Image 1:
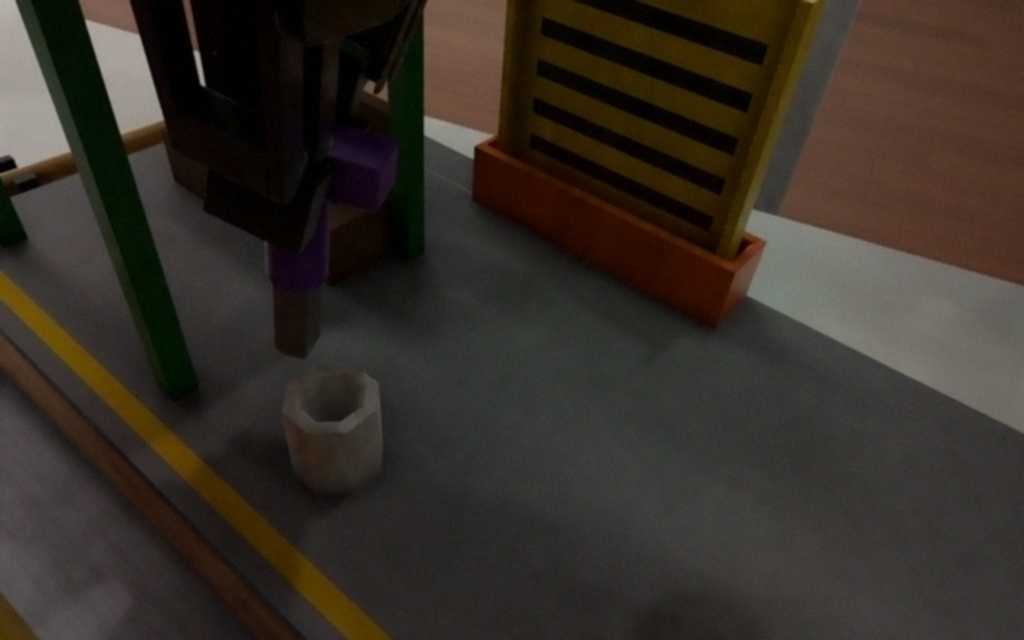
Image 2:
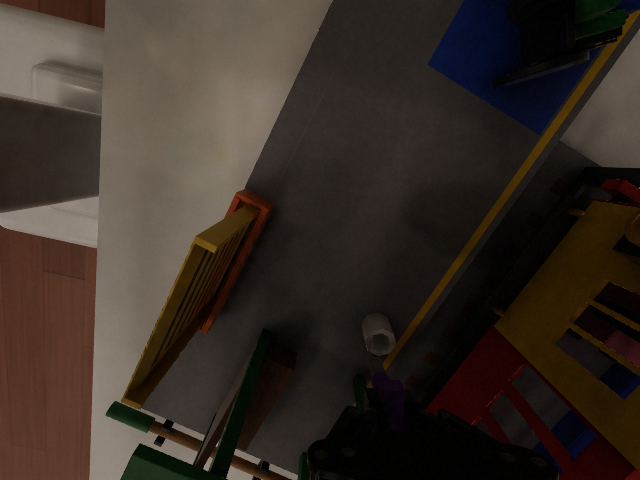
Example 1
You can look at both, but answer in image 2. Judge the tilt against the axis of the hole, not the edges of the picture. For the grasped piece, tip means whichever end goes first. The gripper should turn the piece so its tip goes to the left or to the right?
So the tip goes to the right.
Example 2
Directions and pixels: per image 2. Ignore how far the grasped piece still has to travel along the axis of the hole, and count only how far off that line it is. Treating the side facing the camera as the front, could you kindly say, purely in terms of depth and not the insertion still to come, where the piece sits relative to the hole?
Behind it
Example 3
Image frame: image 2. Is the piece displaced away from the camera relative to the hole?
Yes
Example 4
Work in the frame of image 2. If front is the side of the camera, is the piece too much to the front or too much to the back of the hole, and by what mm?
Too much to the back, 7.8 mm.
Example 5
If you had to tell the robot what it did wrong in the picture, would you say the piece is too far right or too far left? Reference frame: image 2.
I'd say it's too far left.
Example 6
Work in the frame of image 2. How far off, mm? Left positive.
8.3 mm
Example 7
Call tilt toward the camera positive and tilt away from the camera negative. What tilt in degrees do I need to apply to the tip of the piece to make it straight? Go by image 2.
+6.6°
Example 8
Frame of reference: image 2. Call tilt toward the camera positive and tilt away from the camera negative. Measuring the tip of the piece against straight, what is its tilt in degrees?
-6.6°
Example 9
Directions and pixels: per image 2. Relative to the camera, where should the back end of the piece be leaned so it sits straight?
Away from the camera
